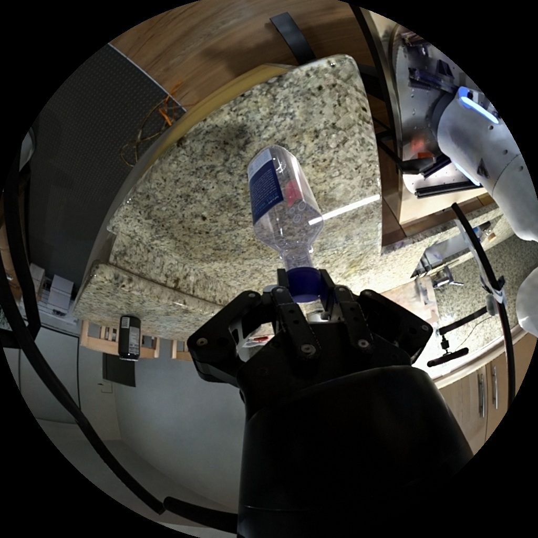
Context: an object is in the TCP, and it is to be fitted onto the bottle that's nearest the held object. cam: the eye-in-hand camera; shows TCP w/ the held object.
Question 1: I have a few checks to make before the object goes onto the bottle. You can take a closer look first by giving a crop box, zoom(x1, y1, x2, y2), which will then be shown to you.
zoom(260, 220, 360, 320)
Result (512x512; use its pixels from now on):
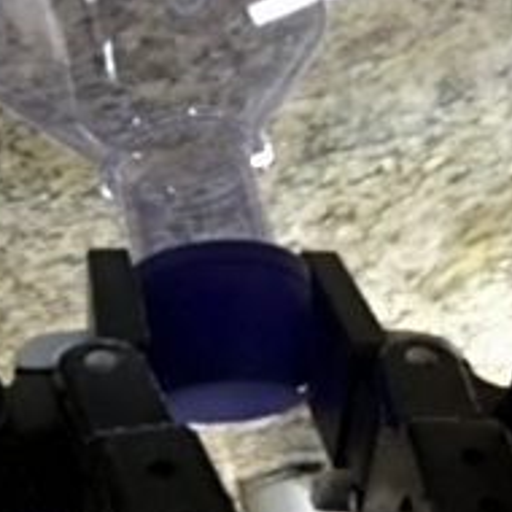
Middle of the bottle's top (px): [208, 271]
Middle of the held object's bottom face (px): [215, 278]
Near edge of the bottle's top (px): [201, 238]
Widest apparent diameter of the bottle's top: 147 px
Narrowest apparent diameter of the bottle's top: 61 px
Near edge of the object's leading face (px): [206, 239]
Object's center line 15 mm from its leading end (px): [221, 363]
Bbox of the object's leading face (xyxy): [123, 238, 307, 312]
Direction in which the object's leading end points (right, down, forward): [0.00, -0.91, 0.42]
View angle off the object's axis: 67°
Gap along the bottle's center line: 2.8 mm
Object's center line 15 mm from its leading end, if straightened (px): [234, 360]
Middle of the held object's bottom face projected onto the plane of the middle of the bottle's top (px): [212, 263]
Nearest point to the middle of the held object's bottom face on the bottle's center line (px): [211, 285]
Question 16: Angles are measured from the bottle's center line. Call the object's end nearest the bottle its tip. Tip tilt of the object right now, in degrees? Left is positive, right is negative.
-8°
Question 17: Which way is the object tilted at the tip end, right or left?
Right
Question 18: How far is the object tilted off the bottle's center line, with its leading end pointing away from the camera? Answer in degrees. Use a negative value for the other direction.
-1
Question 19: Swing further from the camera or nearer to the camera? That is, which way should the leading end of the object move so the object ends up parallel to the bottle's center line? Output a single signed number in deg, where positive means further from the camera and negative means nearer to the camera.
1
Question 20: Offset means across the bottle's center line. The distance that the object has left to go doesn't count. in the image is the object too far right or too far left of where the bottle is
too far right
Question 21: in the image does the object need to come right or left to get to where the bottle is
left
